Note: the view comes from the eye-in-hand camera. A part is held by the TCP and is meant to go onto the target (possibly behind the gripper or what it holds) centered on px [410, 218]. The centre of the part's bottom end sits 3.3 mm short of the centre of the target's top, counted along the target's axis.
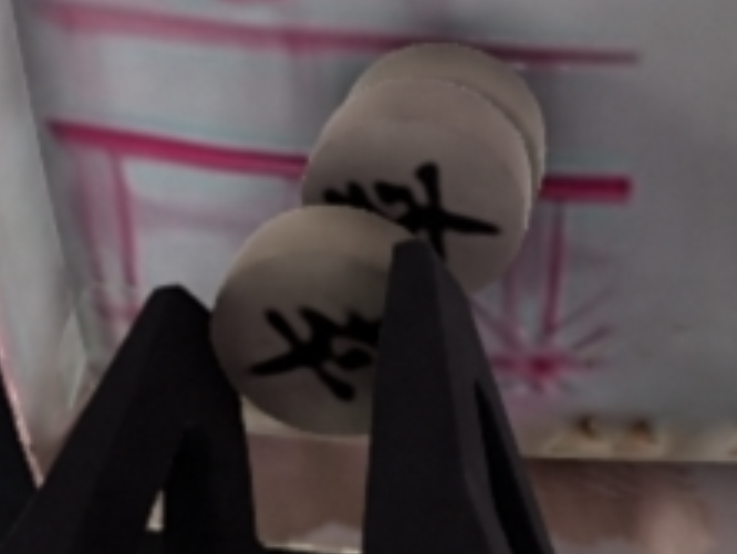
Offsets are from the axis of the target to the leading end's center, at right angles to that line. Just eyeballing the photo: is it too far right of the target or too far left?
It's too far left.
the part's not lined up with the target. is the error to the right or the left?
to the left
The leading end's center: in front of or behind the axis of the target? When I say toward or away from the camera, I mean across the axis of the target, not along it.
Behind
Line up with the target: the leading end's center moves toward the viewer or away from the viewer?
Toward
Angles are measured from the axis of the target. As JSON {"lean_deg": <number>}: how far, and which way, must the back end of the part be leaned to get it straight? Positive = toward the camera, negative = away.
{"lean_deg": -4}
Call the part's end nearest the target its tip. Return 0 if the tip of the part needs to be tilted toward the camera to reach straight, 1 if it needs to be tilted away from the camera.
0
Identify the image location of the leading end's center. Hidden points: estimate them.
(341, 298)
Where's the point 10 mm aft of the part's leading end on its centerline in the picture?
(323, 348)
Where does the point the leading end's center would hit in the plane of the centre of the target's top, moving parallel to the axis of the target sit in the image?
(346, 282)
